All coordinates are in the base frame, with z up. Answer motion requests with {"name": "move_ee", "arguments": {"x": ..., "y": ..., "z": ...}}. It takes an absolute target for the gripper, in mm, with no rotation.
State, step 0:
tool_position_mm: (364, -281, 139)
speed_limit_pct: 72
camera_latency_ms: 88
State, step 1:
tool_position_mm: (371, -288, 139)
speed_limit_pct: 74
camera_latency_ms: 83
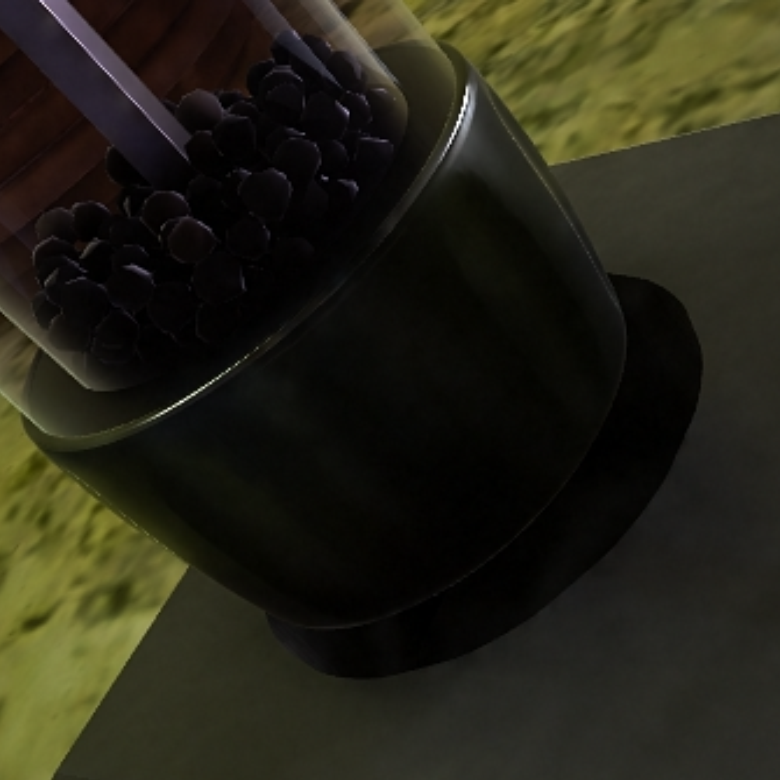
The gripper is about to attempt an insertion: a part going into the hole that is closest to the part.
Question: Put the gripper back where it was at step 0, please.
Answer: {"name": "move_ee", "arguments": {"x": 364, "y": -281, "z": 139}}
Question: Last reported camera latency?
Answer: 83 ms
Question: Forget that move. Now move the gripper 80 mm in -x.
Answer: {"name": "move_ee", "arguments": {"x": 291, "y": -288, "z": 139}}
